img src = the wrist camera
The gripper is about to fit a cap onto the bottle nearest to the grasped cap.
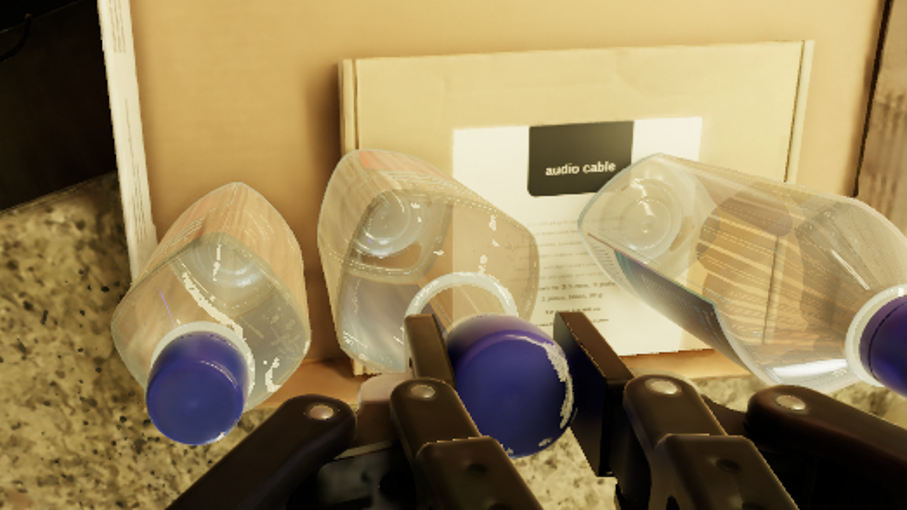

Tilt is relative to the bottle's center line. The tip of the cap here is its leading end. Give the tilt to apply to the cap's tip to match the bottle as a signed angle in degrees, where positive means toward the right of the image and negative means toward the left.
-5.0°
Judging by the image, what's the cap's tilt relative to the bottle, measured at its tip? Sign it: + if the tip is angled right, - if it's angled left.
5.0°
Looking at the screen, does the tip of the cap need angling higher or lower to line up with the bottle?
Higher
